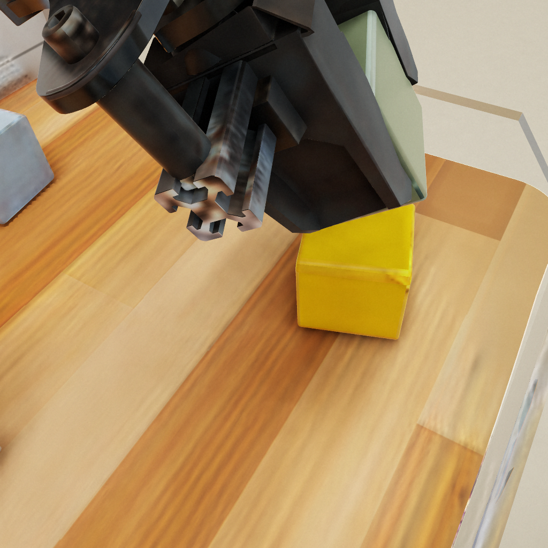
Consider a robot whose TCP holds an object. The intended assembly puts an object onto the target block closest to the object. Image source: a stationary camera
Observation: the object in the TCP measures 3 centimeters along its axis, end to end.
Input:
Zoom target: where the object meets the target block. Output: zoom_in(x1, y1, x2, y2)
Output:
zoom_in(230, 50, 530, 350)
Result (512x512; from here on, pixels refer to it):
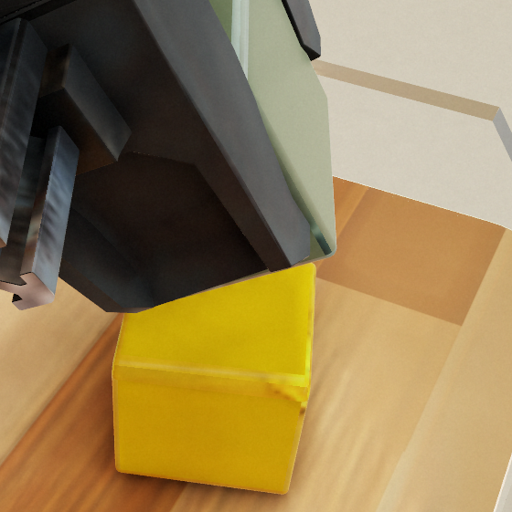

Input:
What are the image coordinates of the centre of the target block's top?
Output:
[218, 309]

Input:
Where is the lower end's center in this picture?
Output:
[232, 208]

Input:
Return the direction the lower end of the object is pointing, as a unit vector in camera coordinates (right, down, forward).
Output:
[0.53, 0.51, 0.68]

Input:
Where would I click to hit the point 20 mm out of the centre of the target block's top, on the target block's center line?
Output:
[228, 208]

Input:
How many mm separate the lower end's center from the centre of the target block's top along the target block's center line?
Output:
19.9 mm

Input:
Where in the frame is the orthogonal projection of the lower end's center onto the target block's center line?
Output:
[228, 209]

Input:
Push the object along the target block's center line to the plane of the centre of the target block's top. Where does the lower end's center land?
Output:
[222, 308]

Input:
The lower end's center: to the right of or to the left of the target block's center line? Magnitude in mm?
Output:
0.5 mm right

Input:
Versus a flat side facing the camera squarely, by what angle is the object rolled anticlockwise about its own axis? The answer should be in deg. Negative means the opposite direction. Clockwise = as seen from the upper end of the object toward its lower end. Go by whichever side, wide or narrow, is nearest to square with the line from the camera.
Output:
-24

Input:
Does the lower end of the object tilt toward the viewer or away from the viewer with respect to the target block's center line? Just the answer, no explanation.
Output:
away

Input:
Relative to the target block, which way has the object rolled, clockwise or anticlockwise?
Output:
anticlockwise

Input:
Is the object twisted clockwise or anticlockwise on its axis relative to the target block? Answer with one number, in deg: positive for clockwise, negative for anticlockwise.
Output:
-3

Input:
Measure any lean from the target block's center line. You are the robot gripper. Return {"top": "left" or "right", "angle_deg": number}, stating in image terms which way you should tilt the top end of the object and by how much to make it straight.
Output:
{"top": "right", "angle_deg": 28}

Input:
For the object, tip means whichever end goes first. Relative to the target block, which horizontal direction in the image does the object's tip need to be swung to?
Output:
Left
